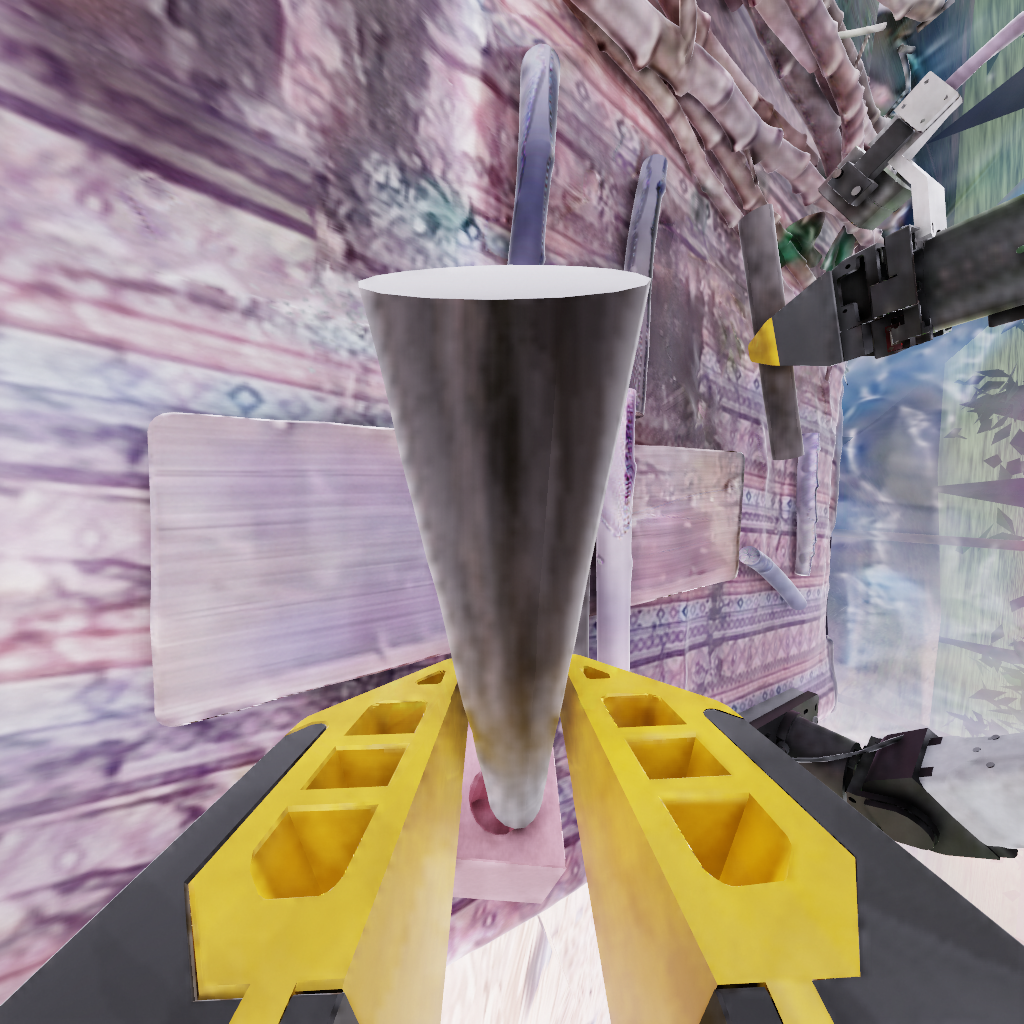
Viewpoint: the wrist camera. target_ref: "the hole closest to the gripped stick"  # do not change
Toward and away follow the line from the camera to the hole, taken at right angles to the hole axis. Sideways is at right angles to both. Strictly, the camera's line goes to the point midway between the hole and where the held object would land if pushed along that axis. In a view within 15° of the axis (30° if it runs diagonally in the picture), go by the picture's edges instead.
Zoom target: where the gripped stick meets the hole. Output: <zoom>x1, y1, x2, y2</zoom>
<zoom>410, 660, 660, 910</zoom>
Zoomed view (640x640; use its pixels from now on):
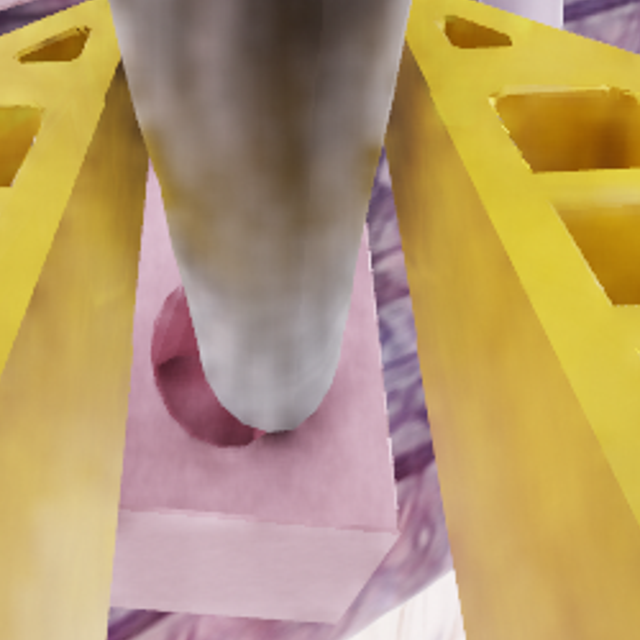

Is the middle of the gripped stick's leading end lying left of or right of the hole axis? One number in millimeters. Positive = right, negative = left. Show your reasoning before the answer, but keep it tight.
Leading end at x=270, y=337, hole at x=224, y=351
Gap along the axis ≈ 5.8 mm
Pushed straight in, it lands at x=261, y=356
Its miss has a component of 37.7 px right
Scale that way ≈ 6.72 px/mm
Offset = 37.7 / 6.72 = 5.6 mm
Final answer: 5.6

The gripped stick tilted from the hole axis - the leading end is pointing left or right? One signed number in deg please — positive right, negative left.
6

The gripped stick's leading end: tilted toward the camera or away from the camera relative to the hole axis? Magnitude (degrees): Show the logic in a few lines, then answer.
Leading end at x=270, y=337
50 mm back along its center line: x=268, y=239
If it were straight, that would be at x=357, y=144
The difference has a component of 115.9 px toward the camera
At about 7.5 px/mm, that's 115.9 / 7.5 = 15.5 mm
Its tail end leans asin(15.5 / 50) = 18° that way, so its leading end points away from the camera
Final answer: away, 18 deg
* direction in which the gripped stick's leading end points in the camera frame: [0.01, 0.77, 0.64]
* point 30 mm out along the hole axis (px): x=266, y=246
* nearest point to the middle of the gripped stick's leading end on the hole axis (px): x=231, y=332
